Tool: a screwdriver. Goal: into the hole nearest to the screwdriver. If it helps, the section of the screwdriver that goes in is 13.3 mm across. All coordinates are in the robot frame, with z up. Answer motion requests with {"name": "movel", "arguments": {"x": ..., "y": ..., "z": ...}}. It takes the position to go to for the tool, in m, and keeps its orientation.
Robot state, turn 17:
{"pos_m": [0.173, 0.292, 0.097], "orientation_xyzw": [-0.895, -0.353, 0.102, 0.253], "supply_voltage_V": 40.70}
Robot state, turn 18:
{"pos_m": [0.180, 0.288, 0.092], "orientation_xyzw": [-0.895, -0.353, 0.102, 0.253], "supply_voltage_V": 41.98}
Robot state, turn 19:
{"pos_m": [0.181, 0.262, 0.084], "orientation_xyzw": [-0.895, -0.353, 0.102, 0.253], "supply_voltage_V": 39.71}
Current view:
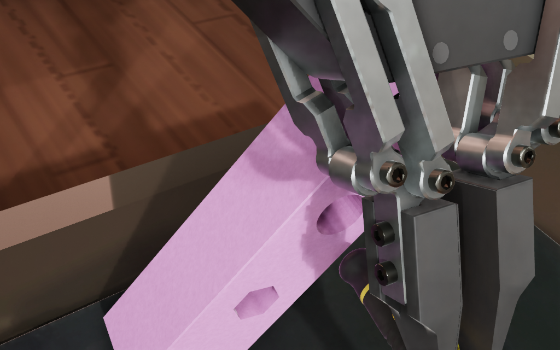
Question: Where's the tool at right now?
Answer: [0.181, 0.262, 0.084]
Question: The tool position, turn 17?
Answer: [0.173, 0.292, 0.097]
